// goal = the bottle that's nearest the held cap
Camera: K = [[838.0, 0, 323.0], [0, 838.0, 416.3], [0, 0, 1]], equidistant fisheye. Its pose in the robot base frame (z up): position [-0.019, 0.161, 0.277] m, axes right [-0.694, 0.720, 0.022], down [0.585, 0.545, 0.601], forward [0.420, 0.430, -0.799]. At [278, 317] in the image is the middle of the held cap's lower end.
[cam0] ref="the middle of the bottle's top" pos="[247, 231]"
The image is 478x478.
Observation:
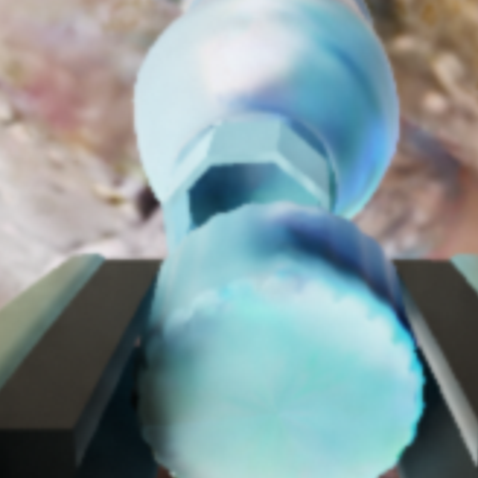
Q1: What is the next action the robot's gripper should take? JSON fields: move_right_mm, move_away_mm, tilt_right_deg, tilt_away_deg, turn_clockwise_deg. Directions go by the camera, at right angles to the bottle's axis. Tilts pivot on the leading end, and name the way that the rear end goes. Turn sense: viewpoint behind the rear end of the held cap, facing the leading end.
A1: {"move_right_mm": -5.1, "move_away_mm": 0.3, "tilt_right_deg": -1, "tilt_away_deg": 0, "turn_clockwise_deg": 0}

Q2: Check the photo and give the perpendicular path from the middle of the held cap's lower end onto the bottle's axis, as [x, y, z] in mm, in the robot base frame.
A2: [3.4, -3.9, 0.0]

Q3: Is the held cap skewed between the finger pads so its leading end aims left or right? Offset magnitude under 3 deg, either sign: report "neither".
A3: neither

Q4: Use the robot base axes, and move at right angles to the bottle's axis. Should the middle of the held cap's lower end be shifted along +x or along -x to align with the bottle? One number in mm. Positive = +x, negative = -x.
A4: 3.4

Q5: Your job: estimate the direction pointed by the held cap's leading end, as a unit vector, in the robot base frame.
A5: [0.01, -0.02, -1.00]

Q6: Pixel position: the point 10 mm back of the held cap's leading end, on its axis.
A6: [278, 361]

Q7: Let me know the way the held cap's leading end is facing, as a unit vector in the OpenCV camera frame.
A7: [-0.05, -0.60, 0.80]

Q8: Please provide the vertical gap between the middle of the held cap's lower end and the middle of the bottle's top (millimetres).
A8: 25.3

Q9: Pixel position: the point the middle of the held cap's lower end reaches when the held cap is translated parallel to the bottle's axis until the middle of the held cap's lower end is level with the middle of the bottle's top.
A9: [282, 232]
